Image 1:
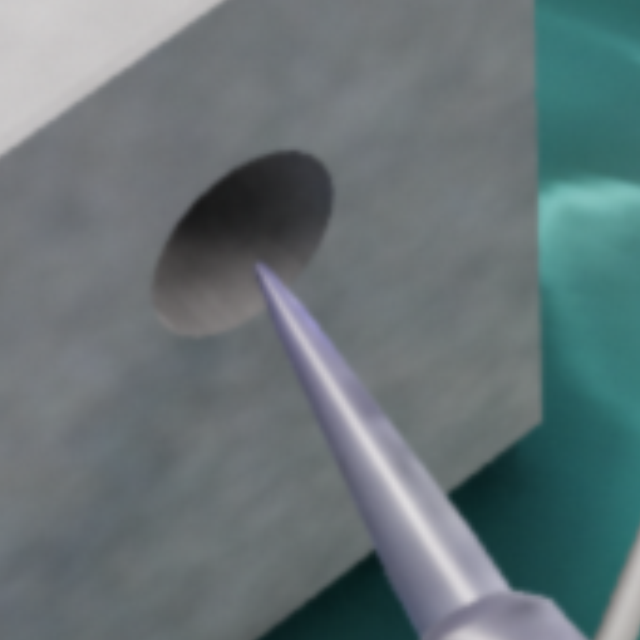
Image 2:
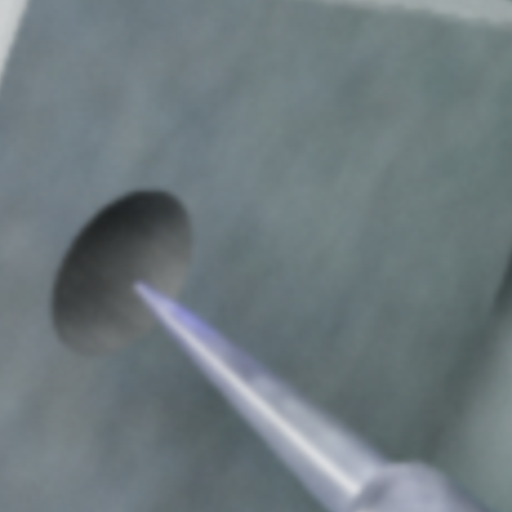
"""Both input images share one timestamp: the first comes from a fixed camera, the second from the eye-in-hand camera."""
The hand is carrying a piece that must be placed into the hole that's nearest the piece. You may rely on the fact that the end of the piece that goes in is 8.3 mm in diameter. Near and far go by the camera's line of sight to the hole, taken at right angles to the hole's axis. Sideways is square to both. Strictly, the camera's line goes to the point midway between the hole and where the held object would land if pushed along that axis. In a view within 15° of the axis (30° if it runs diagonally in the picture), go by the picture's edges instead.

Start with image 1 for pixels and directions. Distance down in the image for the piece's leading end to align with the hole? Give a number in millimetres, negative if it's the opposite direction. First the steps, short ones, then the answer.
Leading end at [258, 265], hole at [244, 247]
Gap along the axis ≈ 1.3 mm
Pushed straight in, it lands at [242, 250]
Its miss has a component of 3.8 px down in the image
Scale that way ≈ 19.42 px/mm
Offset = 3.8 / 19.42 = 0.2 mm
Answer: -0.2

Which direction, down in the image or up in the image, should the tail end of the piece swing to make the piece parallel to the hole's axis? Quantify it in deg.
Up, 14°

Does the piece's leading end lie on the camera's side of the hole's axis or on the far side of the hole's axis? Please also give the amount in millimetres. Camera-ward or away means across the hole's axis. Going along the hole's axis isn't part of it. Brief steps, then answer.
Image 1: leading end at [258, 265], hole at [244, 247]
Image 2: leading end at [138, 284], hole at [123, 273]
Let g be the gap along the axis, d the offset away from image 1's camera, and s the offset downward in image 1
s ≈ 0.2 mm
In image 1 it looks 1.2 mm out along the axis: 0.83 g + 0.56 d = 1.2
In image 2 it looks 0.1 mm across the axis (down is positive): -0.65 d + 0.76 s = 0.1
Solving: g = 1.4 mm, d = 0.1 mm
Answer: Far side, 0.1 mm
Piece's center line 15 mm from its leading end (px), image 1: [403, 508]
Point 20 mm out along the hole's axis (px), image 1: [514, 503]
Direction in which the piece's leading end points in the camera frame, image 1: [-0.40, -0.80, 0.44]
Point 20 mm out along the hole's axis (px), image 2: [340, 421]
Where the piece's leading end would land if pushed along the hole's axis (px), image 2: [124, 275]

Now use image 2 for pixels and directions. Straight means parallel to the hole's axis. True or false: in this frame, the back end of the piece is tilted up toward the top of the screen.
False

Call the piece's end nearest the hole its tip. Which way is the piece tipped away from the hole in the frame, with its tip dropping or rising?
rising
